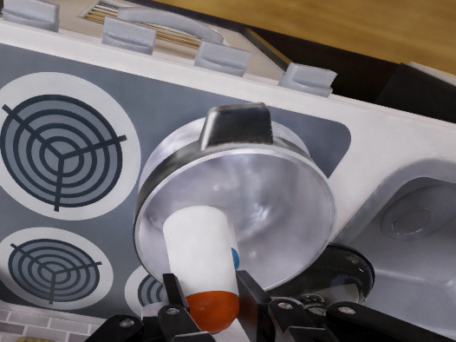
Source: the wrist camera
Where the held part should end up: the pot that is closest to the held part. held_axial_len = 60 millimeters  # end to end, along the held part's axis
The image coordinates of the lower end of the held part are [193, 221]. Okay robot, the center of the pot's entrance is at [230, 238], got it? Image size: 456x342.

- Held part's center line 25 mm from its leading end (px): [200, 262]
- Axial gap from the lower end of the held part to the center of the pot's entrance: 16.0 mm
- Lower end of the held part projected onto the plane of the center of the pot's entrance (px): [191, 204]

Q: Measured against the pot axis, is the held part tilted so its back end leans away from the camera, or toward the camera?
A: Away

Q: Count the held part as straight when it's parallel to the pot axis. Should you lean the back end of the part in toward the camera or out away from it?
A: toward

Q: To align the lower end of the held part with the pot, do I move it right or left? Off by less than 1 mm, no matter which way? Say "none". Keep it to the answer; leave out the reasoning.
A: Right

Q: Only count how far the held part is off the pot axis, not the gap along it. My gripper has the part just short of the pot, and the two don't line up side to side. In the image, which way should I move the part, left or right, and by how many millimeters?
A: Right, 18.1 mm

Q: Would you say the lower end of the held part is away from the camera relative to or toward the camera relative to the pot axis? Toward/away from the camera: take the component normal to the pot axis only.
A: Toward
